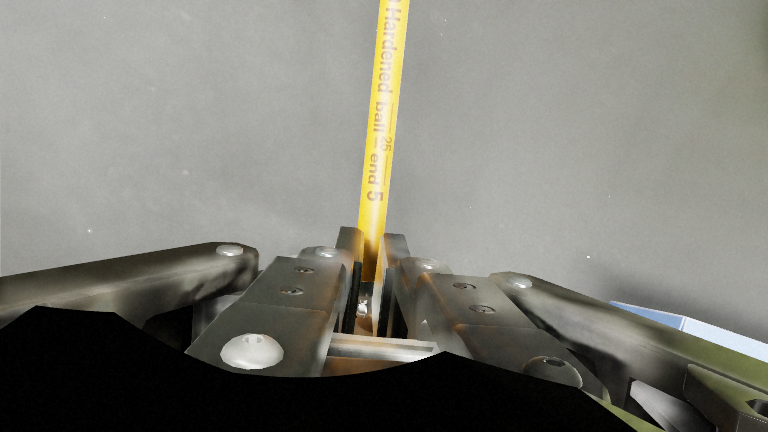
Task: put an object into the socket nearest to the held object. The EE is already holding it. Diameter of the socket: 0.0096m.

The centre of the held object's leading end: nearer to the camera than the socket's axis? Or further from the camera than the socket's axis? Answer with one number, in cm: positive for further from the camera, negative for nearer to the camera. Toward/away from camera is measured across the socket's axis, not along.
0.0
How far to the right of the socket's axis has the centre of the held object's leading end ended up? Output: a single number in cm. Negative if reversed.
-0.3
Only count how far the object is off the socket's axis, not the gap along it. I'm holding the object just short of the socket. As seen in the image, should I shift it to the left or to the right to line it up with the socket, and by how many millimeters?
To the right, 3 mm
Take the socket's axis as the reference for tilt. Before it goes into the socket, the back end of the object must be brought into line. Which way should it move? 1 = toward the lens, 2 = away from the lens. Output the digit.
1
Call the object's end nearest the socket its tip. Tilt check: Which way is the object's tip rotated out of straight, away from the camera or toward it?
The tip is rotated 11° toward the camera.
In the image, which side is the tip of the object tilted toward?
Right
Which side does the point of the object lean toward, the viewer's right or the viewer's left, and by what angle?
The viewer's right, 11°
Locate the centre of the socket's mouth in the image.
[371, 323]
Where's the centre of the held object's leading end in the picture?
[362, 315]
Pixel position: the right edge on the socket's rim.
[387, 327]
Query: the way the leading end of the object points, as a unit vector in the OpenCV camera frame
[-0.10, 0.98, 0.16]
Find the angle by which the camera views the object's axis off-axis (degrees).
69 deg
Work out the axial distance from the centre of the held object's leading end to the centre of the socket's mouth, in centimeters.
0.2 cm
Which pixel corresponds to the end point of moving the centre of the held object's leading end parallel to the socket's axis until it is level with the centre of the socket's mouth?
[360, 319]
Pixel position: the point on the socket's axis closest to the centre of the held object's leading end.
[373, 318]
